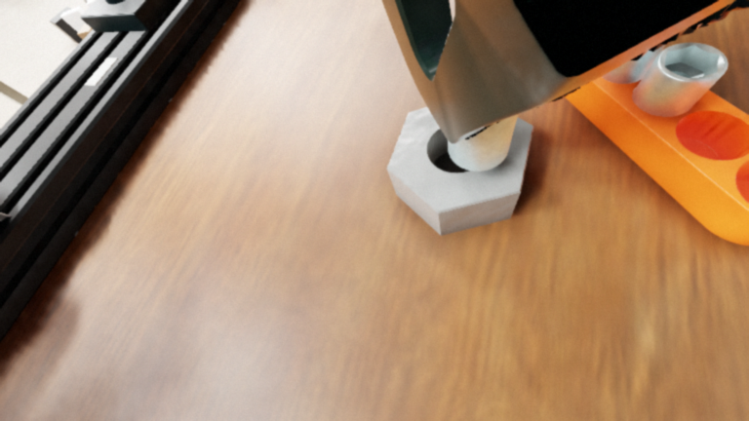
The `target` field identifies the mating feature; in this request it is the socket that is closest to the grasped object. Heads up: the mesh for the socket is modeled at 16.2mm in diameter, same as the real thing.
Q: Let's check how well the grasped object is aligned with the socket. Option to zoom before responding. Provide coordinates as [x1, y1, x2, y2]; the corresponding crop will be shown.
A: [360, 40, 570, 250]
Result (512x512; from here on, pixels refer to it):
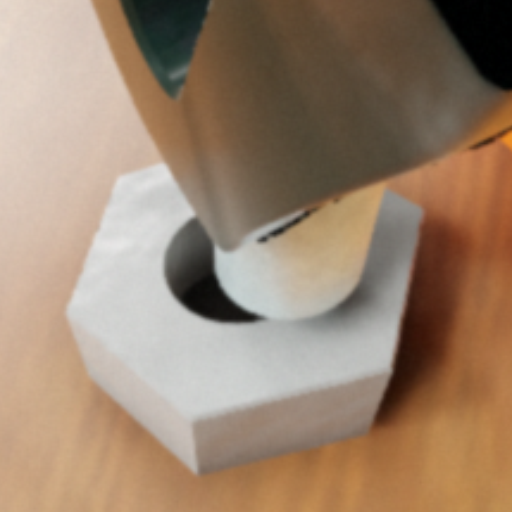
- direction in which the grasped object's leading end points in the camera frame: [0.22, 0.41, 0.89]

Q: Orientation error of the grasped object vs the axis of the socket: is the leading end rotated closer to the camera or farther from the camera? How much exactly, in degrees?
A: 1° farther
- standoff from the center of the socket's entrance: 4.7 mm

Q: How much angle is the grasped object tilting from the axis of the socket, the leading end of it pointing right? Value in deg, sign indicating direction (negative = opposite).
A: -1

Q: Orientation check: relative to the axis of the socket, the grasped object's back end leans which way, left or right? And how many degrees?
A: 1° right
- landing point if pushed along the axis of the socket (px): (284, 289)

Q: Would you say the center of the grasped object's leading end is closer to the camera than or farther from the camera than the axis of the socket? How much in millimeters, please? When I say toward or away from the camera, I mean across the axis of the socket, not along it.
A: 3.8 mm closer

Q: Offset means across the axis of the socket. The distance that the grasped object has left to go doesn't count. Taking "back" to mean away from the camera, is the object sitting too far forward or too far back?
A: too far forward
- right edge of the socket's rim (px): (319, 259)
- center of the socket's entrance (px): (239, 260)
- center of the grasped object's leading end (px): (286, 262)
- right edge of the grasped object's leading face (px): (362, 262)
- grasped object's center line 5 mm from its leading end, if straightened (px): (290, 229)
